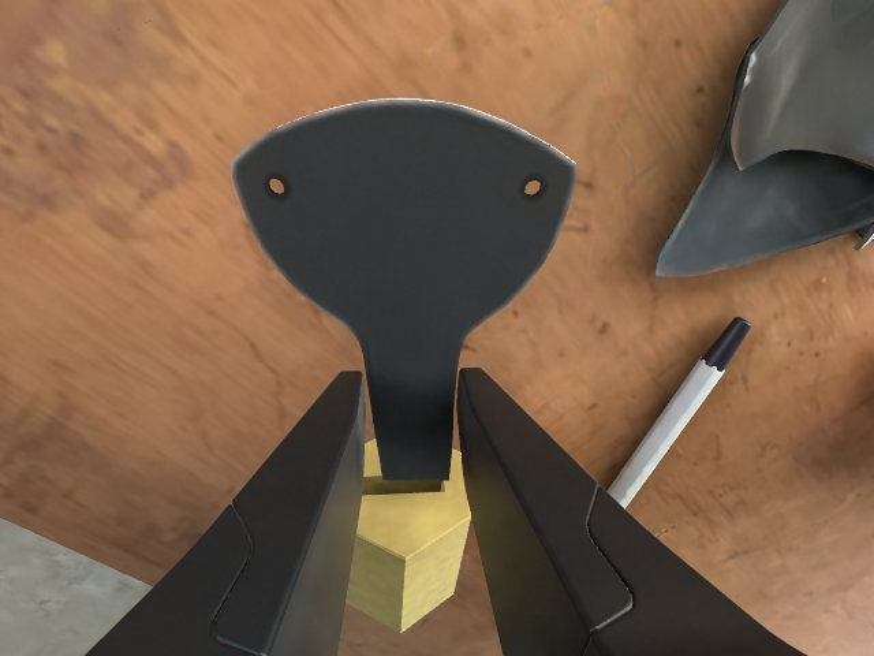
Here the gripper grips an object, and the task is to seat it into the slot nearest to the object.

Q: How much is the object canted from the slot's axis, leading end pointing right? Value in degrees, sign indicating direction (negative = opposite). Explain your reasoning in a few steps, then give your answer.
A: Leading end at (416, 478)
50 mm back along its center line: (405, 263)
If it were straight, that would be at (431, 283)
The difference has a component of 27.2 px left
At about 6.58 px/mm, that's 27.2 / 6.58 = 4.1 mm
Its back end leans asin(4.1 / 50) = 5° that way, so its leading end points right
Final answer: 5

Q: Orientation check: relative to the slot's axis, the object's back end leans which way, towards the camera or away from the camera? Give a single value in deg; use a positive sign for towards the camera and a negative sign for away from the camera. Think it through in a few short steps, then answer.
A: Leading end at (416, 478)
50 mm back along its center line: (405, 263)
If it were straight, that would be at (431, 283)
The difference has a component of 22.0 px away from the camera
At about 3.58 px/mm, that's 22.0 / 3.58 = 6.1 mm
Its back end leans asin(6.1 / 50) = 7° that way, so its leading end points towards the camera
Final answer: -7

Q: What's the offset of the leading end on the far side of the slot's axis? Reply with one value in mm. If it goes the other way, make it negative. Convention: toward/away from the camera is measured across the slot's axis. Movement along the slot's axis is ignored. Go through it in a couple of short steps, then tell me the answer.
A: Leading end at (416, 478), slot at (402, 484)
Gap along the axis ≈ 9.3 mm
Pushed straight in, it lands at (414, 501)
Its miss has a component of 16.9 px towards the camera
Scale that way ≈ 3.94 px/mm
Offset = 16.9 / 3.94 = 4.3 mm
Final answer: -4.3

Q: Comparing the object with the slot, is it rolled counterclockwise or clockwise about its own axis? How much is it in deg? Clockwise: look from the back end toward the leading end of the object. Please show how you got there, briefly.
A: Across its leading end, its midline runs from (382, 478) to (449, 478)
Matched to the slot, that would run from (382, 481) to (449, 475)
So it's rolled about 6° clockwise
Final answer: 6° clockwise

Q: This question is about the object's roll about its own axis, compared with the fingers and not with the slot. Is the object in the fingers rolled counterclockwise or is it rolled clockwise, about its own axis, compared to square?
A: clockwise

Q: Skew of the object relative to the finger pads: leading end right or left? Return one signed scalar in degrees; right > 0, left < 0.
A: 2

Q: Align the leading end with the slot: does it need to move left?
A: yes

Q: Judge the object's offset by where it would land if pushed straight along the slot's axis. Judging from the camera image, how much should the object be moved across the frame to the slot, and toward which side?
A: 3.0 mm toward the left

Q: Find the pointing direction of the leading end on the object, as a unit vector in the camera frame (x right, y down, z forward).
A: [0.01, 0.85, 0.53]

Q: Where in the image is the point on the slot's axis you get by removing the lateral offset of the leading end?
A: (403, 460)

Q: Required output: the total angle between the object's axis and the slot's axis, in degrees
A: 9
